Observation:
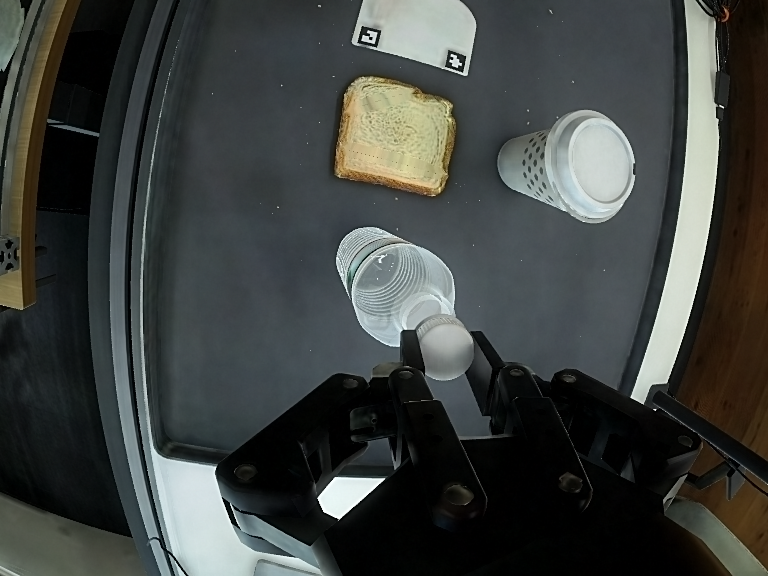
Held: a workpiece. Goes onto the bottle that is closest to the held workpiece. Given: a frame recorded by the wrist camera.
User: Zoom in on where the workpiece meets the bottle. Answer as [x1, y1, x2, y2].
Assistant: [380, 280, 500, 400]
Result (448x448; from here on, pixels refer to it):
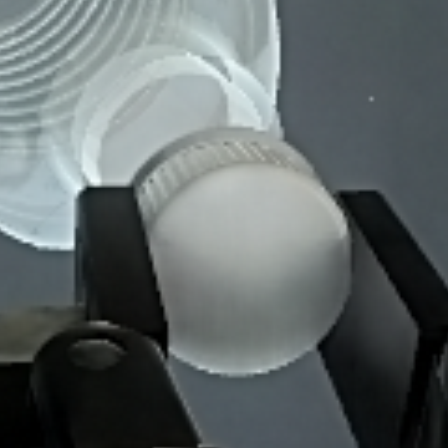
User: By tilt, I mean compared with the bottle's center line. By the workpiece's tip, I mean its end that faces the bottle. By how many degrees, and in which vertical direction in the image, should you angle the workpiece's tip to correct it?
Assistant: 6° up
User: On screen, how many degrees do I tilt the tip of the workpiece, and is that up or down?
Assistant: 6°, up
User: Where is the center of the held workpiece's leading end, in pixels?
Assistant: [221, 233]
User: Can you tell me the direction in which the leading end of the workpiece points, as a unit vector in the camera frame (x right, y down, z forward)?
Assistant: [-0.04, -0.14, 0.99]
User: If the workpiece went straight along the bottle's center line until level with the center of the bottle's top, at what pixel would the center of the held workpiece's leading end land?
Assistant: [206, 215]
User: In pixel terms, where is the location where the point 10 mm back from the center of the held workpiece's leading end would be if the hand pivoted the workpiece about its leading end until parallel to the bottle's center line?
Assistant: [249, 264]
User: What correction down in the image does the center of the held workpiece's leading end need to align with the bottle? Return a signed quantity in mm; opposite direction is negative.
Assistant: -8.0
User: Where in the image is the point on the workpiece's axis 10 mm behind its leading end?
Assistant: [237, 257]
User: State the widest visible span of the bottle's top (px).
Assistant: 176
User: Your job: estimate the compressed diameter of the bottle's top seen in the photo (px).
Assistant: 157
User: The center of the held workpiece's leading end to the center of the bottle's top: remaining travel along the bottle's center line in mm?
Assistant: 6.2 mm
